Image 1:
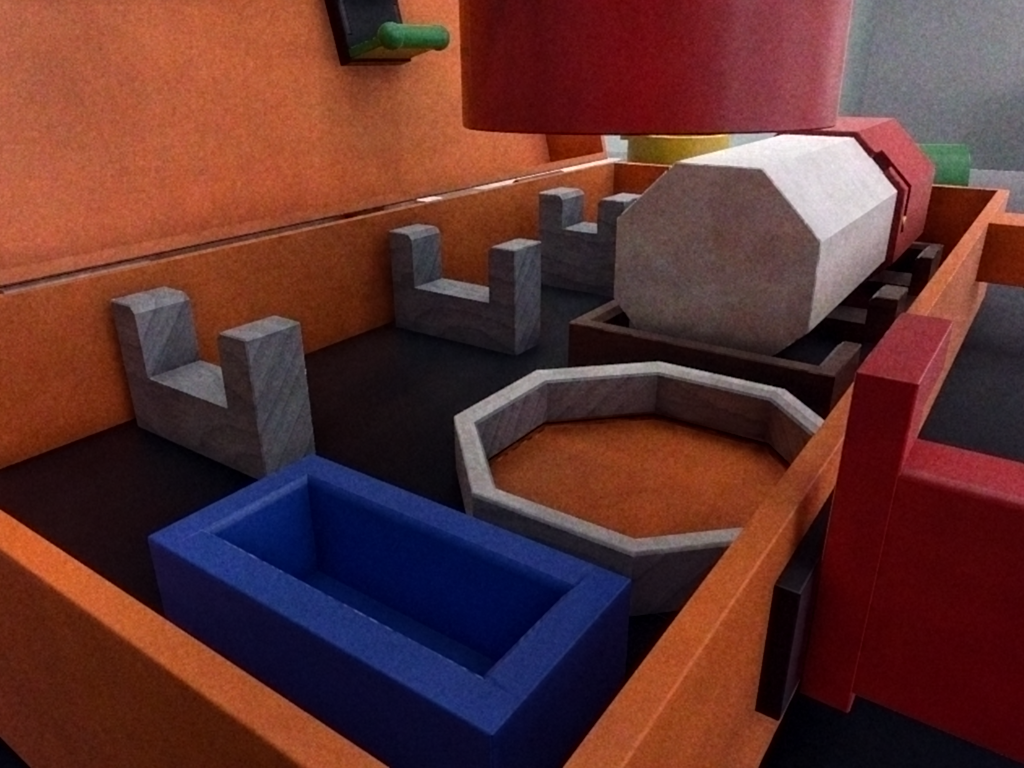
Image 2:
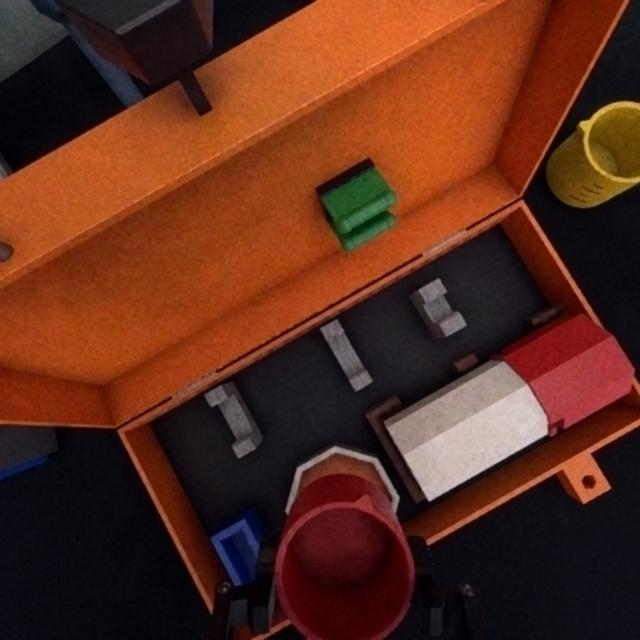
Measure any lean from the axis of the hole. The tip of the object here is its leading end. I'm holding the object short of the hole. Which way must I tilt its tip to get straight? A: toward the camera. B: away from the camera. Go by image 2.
A

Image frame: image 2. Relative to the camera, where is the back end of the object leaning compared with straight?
Toward the camera

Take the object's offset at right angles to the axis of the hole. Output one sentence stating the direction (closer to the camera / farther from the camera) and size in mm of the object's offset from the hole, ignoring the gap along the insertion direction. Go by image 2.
The object is 6.2 mm closer to the camera.

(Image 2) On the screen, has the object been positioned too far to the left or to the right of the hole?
It has been positioned too far to the left.
